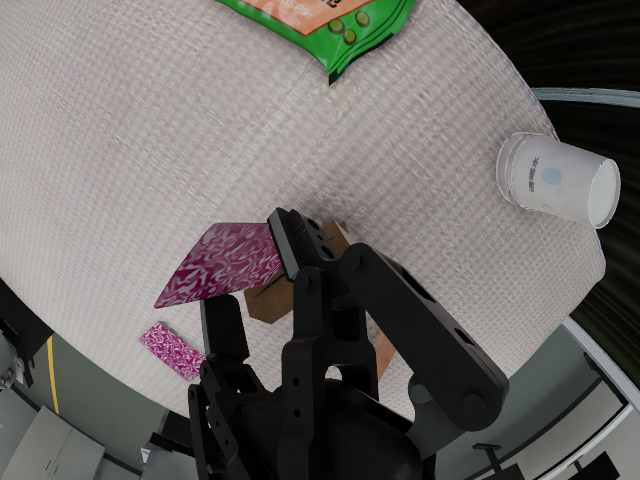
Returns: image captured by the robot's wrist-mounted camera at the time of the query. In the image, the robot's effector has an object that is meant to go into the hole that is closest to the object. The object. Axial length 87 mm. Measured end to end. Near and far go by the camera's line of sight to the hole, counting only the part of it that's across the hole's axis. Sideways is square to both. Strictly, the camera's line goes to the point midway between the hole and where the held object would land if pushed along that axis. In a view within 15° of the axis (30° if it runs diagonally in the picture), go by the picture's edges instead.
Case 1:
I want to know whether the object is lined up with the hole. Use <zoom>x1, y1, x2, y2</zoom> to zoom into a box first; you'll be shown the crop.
<zoom>130, 50, 430, 350</zoom>
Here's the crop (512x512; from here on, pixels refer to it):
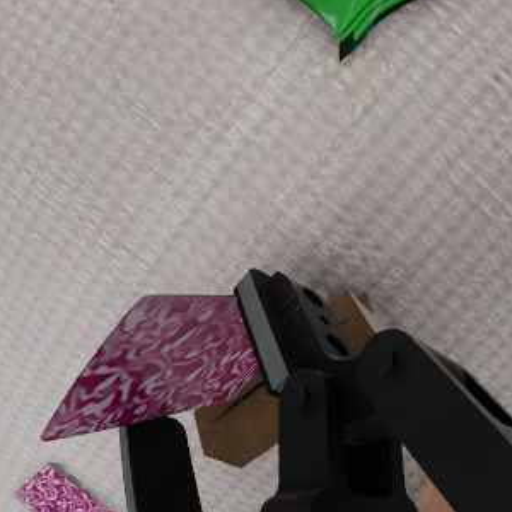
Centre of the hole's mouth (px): (275, 373)
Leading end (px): (277, 351)
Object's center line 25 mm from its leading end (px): (237, 357)
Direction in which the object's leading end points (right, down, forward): [0.42, -0.02, 0.91]
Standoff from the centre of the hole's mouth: 10 mm
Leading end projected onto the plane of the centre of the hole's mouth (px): (292, 362)
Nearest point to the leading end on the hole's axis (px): (259, 363)
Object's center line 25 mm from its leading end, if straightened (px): (232, 321)

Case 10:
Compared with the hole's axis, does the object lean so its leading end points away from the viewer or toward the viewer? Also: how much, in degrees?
21° away

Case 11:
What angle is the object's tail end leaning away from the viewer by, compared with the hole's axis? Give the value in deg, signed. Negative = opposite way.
-21

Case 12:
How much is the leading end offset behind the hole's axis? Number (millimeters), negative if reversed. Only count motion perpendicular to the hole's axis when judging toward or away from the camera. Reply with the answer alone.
-5

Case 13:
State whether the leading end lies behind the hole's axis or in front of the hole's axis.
In front

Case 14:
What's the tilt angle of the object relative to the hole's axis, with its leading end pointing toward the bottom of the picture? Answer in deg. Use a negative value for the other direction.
-21

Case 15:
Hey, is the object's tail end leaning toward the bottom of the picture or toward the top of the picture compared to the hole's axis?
Down

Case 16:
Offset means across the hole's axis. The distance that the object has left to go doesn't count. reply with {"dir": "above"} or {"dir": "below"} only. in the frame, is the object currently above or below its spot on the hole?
{"dir": "above"}

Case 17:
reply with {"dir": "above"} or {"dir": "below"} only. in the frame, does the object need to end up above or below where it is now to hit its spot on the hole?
{"dir": "below"}
